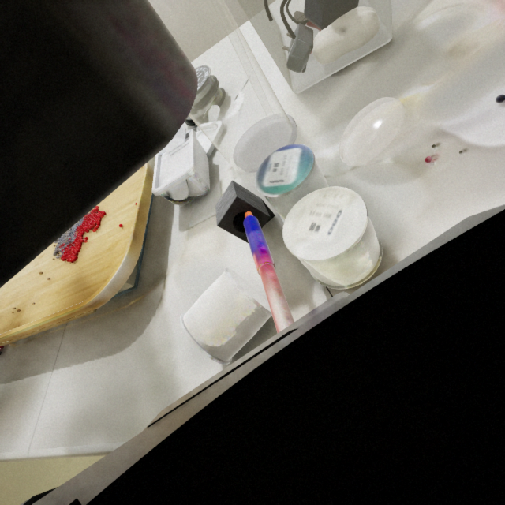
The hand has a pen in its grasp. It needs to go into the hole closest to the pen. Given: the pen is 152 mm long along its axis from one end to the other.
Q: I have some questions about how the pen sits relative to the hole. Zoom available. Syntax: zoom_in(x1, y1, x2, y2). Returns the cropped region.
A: zoom_in(210, 160, 310, 260)
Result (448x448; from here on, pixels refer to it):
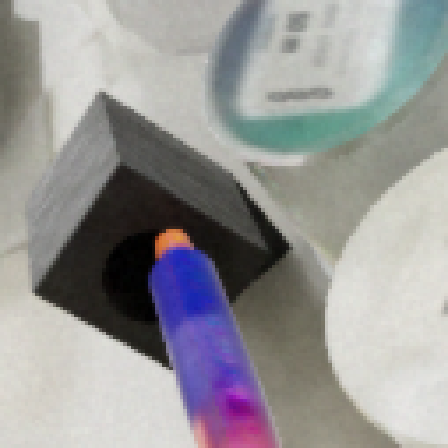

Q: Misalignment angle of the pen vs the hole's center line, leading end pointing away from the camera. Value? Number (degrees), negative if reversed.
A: -5

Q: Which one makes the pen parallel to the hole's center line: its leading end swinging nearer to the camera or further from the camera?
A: Further

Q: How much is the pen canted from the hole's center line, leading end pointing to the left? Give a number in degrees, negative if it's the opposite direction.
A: +1

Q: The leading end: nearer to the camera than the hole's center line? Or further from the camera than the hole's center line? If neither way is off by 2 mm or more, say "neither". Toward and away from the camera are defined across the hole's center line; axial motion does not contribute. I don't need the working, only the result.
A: Nearer

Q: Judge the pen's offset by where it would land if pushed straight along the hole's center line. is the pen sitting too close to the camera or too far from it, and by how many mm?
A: too close to the camera, 6 mm
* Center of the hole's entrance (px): (152, 277)
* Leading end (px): (171, 241)
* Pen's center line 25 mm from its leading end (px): (199, 322)
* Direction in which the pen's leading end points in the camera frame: [-0.16, -0.55, 0.82]
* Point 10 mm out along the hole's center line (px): (159, 303)
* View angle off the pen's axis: 28 degrees
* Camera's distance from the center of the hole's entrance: 21.3 cm
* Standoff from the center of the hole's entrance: 0.3 cm
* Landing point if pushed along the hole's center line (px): (169, 234)
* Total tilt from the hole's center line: 6 degrees
